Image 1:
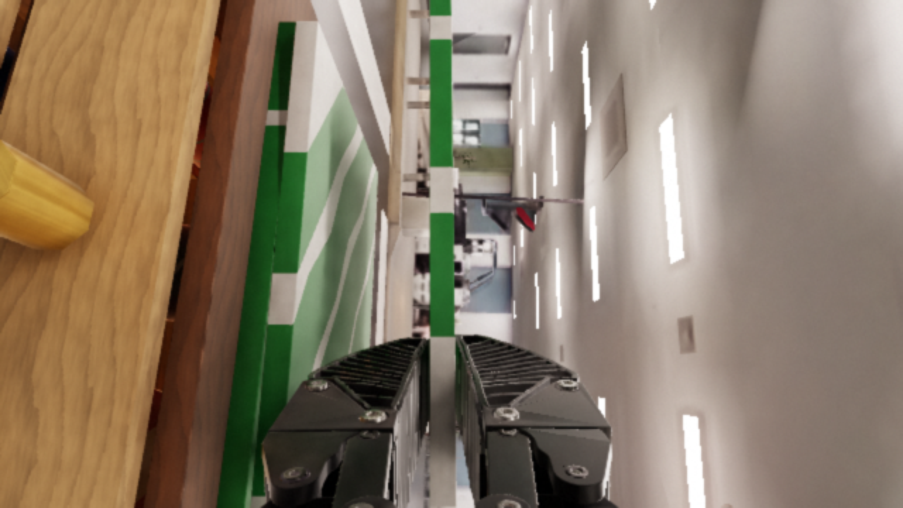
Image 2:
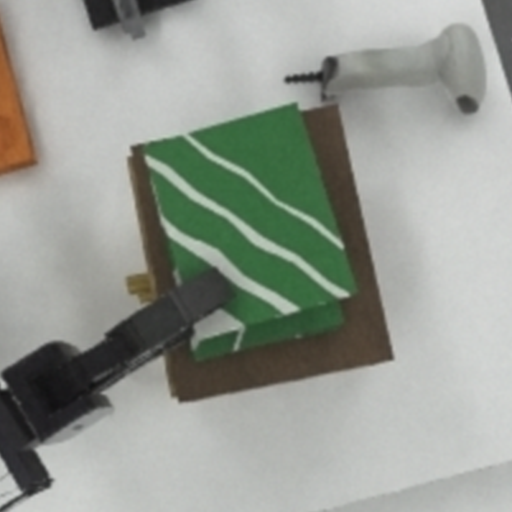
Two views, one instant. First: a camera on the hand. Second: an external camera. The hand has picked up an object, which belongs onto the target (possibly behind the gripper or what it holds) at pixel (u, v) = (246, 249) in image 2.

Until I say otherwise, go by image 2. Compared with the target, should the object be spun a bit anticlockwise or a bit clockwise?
clockwise
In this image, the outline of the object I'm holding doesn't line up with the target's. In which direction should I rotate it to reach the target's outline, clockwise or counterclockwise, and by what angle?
Clockwise, 2.2°.
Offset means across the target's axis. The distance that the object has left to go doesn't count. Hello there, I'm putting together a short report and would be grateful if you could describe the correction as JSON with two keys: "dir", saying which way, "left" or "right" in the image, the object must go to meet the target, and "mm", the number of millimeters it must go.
{"dir": "left", "mm": 2}
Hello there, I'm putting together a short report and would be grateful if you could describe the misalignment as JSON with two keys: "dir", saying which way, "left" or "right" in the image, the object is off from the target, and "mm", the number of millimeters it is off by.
{"dir": "right", "mm": 2}
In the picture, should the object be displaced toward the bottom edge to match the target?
Yes
